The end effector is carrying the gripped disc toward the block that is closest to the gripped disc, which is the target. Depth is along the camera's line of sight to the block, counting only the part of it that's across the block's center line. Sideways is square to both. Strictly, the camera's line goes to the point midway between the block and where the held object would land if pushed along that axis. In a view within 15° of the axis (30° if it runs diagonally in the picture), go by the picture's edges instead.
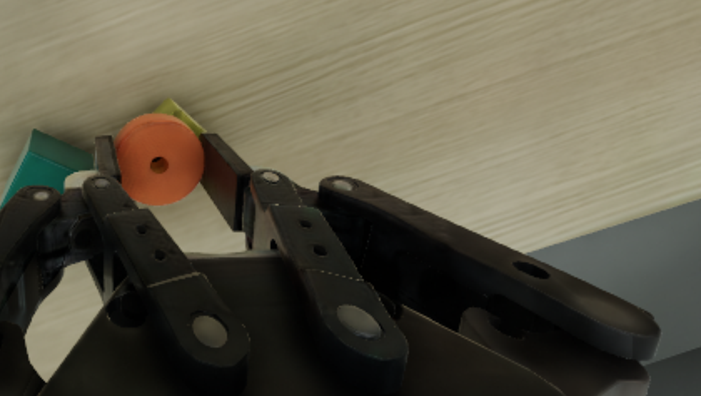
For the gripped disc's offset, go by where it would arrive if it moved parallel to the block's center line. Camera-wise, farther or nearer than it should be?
Nearer
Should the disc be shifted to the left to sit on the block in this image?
No
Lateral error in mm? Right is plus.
-7.9 mm
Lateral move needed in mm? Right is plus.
7.9 mm
